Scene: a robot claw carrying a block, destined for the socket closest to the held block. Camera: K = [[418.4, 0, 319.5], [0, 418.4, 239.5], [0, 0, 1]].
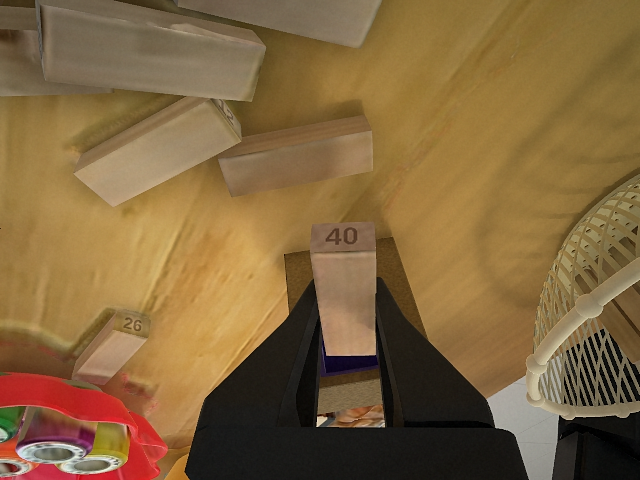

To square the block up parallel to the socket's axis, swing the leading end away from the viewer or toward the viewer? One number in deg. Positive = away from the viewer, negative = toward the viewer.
1
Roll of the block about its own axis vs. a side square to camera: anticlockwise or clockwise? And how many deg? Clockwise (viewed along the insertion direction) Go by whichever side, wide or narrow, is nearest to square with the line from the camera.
3° clockwise
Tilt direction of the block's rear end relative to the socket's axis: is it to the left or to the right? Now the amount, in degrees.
1° right
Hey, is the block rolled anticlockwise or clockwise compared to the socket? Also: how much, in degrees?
9° clockwise
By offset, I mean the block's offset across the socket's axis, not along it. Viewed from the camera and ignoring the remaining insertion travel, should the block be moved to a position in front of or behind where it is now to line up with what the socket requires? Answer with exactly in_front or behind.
behind
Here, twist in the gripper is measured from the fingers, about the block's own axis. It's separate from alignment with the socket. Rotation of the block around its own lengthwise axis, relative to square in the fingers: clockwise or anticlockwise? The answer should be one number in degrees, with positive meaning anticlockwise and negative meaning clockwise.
0
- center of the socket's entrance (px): x=350, y=351
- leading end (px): x=350, y=342
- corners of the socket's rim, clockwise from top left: x=320, y=339, x=373, y=330, x=381, y=364, x=325, y=373
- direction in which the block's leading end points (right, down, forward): [0.09, 0.70, 0.71]
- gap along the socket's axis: 12 mm
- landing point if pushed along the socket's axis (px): x=352, y=355
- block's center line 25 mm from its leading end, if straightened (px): x=347, y=310
